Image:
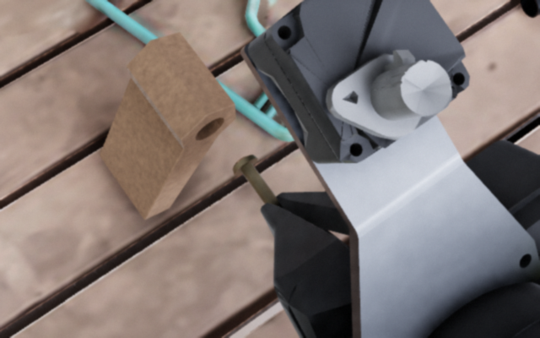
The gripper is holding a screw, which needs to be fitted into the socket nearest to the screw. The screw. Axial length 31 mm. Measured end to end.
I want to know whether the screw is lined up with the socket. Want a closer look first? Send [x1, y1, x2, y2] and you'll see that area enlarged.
[140, 80, 280, 220]
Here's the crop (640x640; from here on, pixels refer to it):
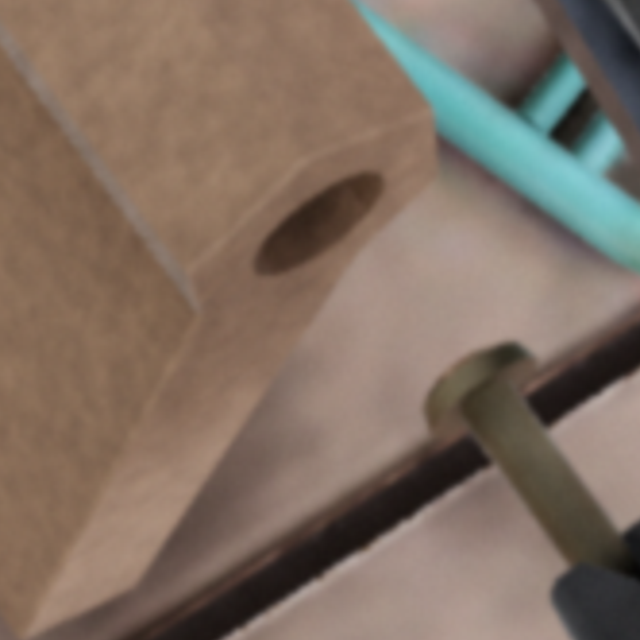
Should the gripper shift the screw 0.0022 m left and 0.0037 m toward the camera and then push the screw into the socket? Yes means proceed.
Yes. It's already straight, so go ahead.
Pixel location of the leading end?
[462, 367]
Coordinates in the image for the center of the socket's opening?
[319, 224]
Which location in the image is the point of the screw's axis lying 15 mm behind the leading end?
[574, 522]
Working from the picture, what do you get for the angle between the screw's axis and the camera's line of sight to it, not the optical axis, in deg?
76°
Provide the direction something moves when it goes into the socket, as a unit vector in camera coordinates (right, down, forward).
[-0.59, -0.77, 0.23]
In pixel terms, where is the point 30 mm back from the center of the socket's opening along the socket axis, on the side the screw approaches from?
[547, 529]
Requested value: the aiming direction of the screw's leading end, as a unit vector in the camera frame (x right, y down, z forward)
[-0.58, -0.79, 0.21]
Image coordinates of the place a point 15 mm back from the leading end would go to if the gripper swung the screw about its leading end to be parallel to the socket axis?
[576, 520]
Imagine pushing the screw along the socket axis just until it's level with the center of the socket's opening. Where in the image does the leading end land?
[350, 219]
